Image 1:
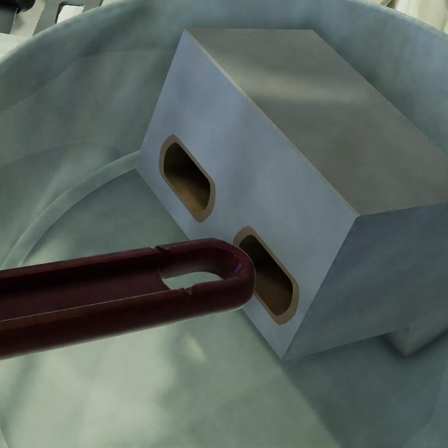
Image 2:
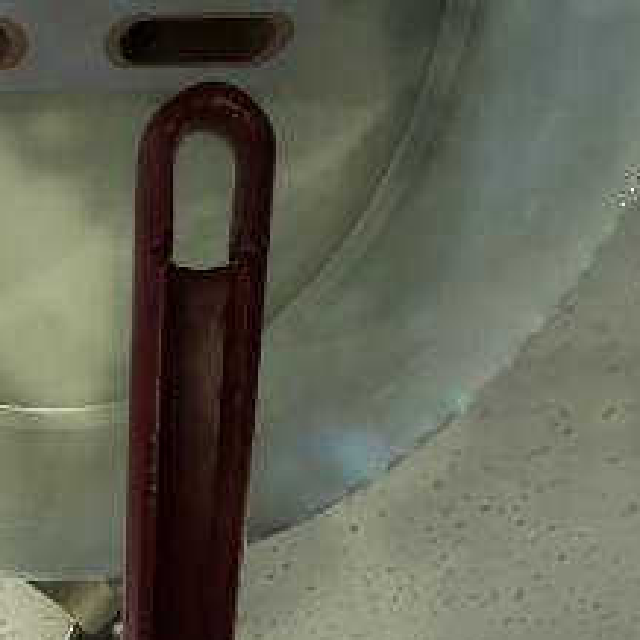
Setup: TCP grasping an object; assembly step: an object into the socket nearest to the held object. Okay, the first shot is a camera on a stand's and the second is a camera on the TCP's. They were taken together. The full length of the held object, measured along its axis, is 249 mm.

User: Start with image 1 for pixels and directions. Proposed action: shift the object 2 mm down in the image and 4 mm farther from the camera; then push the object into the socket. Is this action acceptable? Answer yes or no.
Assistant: Yes. It's already straight, so go ahead.
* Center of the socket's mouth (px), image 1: [263, 274]
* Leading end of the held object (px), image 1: [248, 268]
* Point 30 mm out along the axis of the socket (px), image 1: [163, 294]
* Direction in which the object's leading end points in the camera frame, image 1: [0.77, -0.07, 0.63]
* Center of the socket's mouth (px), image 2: [196, 41]
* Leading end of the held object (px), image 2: [209, 85]
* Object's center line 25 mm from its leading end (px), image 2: [198, 274]
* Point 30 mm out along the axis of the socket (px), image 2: [189, 263]
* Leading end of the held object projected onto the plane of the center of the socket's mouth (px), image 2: [212, 22]
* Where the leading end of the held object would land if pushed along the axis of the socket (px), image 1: [273, 263]
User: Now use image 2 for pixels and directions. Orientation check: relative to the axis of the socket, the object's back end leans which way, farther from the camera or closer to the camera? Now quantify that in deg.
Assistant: 1° farther
